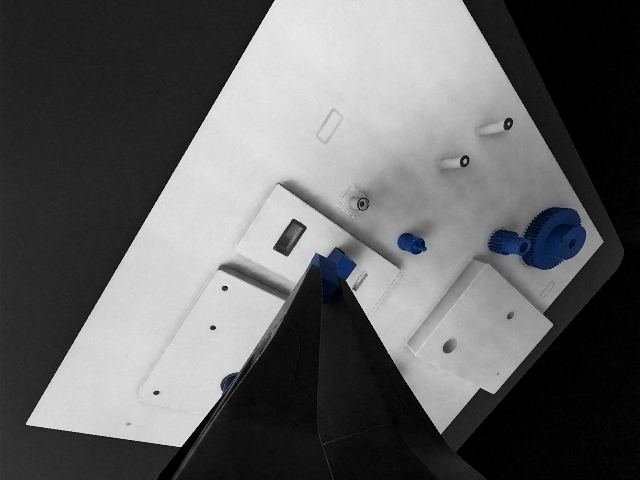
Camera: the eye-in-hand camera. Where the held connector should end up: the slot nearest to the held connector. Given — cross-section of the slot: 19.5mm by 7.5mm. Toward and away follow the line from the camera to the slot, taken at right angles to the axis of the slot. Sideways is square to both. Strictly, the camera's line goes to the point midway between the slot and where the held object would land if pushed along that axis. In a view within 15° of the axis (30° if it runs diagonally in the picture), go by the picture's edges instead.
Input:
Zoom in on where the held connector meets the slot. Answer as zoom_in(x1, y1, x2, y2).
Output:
zoom_in(250, 190, 360, 300)
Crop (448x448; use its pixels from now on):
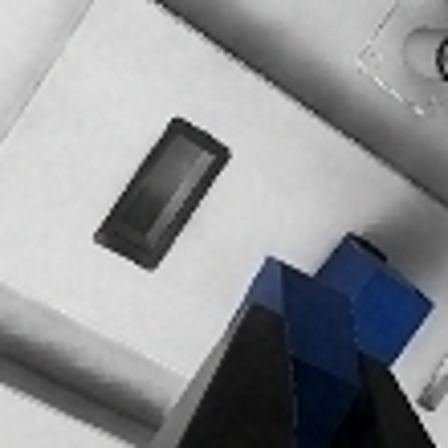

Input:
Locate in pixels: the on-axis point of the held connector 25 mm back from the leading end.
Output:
(299, 408)

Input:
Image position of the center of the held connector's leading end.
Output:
(256, 325)

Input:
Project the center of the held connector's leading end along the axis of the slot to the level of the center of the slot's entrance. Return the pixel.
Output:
(220, 251)

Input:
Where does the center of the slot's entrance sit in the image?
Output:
(163, 195)

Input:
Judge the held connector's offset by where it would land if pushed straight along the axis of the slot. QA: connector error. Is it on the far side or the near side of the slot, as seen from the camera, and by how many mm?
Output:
Far side, 12.8 mm

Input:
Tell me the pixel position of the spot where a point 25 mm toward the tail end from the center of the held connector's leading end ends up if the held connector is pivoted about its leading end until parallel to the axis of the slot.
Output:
(306, 424)

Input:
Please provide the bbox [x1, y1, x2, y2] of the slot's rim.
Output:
[110, 132, 216, 255]

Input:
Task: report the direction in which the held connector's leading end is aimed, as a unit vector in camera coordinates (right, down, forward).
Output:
[-0.21, -0.19, 0.96]

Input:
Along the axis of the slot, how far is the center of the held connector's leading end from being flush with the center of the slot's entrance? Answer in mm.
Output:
30.5 mm

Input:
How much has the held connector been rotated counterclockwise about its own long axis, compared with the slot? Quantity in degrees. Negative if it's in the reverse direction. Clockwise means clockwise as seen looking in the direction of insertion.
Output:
5

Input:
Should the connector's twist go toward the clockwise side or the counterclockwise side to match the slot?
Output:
clockwise
